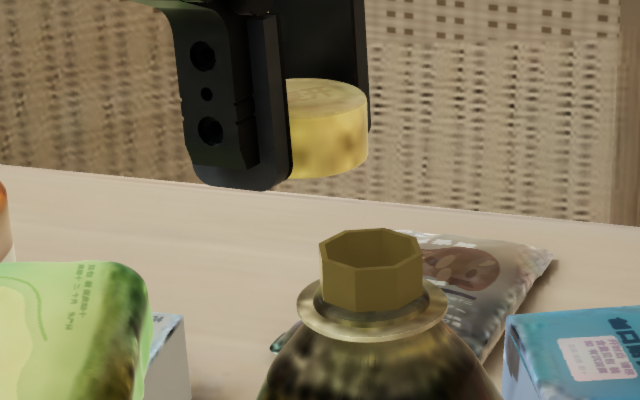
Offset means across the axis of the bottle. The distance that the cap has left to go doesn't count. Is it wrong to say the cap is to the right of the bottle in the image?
Yes

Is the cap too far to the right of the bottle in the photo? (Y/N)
N

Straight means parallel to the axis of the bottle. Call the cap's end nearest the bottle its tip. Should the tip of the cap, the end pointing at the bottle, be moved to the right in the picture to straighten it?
Yes

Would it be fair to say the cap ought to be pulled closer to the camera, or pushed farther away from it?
pulled

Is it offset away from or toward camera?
Away
